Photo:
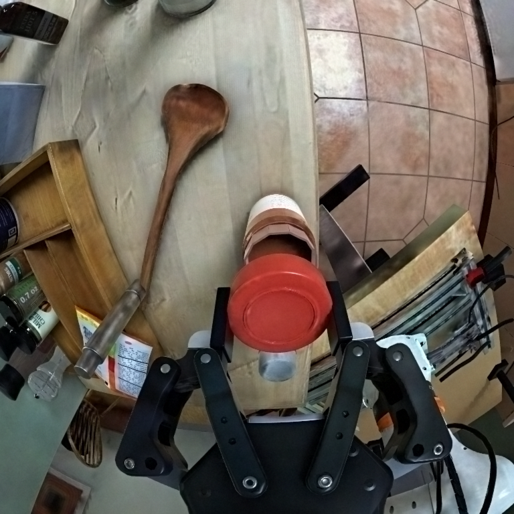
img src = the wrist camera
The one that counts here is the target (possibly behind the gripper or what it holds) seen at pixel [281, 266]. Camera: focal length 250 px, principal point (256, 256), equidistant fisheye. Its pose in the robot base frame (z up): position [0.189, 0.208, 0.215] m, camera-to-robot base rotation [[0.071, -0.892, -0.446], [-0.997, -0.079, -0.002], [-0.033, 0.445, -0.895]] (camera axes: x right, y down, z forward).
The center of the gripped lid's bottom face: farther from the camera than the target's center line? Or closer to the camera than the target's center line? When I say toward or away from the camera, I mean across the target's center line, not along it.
farther

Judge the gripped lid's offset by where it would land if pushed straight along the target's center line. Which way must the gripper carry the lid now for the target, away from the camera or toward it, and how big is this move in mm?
Toward the camera, 4.4 mm.

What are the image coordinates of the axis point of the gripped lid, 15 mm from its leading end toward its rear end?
(279, 314)

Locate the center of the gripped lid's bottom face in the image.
(278, 297)

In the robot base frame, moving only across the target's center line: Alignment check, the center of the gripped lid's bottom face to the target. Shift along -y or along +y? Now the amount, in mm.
-y, 2.4 mm

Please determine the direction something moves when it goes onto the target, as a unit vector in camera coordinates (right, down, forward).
[0.03, -0.45, 0.89]

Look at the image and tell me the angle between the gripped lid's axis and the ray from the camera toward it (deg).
36.2°

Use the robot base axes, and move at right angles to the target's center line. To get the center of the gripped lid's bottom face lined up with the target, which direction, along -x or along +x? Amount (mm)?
+x, 4.9 mm

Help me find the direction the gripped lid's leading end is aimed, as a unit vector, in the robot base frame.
[0.01, 0.01, -1.00]

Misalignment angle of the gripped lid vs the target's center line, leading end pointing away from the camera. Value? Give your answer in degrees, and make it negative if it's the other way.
-0.5

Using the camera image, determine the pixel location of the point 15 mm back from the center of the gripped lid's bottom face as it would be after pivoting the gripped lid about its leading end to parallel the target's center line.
(279, 313)

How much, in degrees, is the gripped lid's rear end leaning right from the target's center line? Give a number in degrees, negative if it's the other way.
0.8

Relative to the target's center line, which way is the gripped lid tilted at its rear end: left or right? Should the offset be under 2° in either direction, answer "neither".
neither

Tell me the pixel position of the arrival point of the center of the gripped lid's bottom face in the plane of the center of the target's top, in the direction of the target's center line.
(276, 272)

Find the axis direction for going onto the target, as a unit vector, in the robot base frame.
[0.00, 0.00, -1.00]

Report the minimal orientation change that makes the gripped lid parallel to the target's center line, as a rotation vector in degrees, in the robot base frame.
[-1, 0, 0]
